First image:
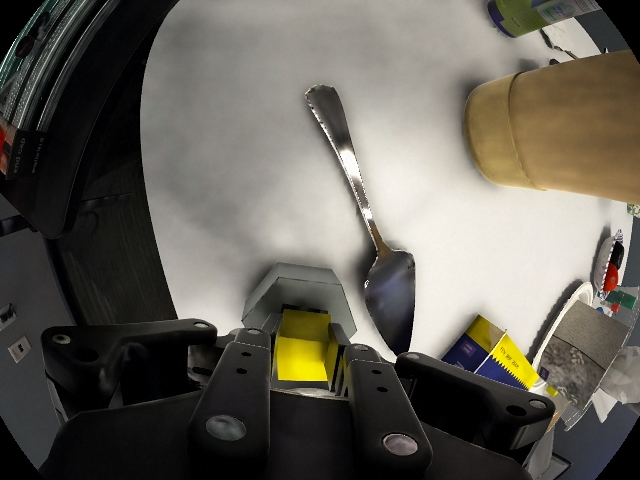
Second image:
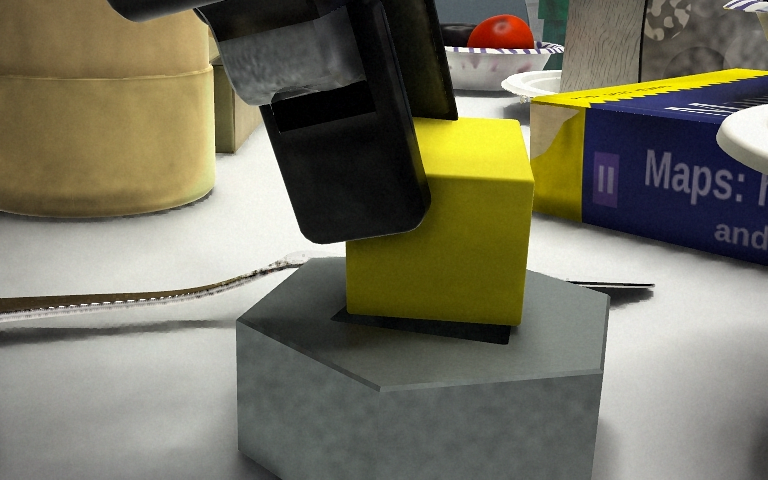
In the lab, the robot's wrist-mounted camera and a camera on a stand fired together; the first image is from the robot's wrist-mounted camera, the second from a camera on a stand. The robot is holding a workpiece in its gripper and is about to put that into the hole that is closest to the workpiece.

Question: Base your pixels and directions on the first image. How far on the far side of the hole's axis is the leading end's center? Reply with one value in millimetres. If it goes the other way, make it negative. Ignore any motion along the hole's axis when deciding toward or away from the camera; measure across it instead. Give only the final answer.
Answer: 1.0

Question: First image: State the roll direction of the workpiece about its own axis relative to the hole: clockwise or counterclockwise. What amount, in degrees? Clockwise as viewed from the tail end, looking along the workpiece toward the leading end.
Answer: 9° counterclockwise

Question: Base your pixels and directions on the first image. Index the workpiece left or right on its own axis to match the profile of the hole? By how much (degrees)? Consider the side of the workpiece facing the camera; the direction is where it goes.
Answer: 9° right

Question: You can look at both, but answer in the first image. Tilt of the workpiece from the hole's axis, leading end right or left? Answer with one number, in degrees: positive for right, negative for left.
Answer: 12

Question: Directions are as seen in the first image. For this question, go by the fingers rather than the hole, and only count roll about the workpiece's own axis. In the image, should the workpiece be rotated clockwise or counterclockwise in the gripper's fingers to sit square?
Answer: clockwise

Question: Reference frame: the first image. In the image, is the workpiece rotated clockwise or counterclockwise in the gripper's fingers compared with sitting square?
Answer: counterclockwise

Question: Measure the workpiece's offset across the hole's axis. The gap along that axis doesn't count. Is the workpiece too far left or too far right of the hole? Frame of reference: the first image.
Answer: right

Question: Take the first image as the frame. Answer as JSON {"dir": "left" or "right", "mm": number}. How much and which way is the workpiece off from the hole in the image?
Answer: {"dir": "right", "mm": 2.8}

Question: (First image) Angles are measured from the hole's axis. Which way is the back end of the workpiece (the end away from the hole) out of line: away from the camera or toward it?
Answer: Toward it

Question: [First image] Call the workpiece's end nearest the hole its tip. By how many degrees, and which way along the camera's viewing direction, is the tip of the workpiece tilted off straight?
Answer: 3° away from the camera
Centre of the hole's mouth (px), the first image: [301, 328]
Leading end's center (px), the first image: [307, 331]
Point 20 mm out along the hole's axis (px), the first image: [305, 347]
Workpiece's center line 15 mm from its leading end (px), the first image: [305, 346]
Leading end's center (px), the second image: [437, 281]
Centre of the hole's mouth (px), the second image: [433, 304]
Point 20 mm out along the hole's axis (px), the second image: [439, 203]
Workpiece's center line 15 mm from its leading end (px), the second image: [440, 212]
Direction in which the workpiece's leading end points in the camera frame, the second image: [0.00, 0.88, 0.48]
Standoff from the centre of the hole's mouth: 3.7 mm
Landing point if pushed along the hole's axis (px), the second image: [436, 299]
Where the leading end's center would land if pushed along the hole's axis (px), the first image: [306, 328]

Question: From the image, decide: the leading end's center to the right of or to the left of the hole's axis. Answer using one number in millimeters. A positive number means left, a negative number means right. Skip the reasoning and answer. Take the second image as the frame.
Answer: -0.6

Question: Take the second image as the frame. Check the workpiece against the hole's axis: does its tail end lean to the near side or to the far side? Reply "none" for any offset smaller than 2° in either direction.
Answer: Near side

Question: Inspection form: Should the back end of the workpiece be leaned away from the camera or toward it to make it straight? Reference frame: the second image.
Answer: The back end should be leaned 12° away from the camera.
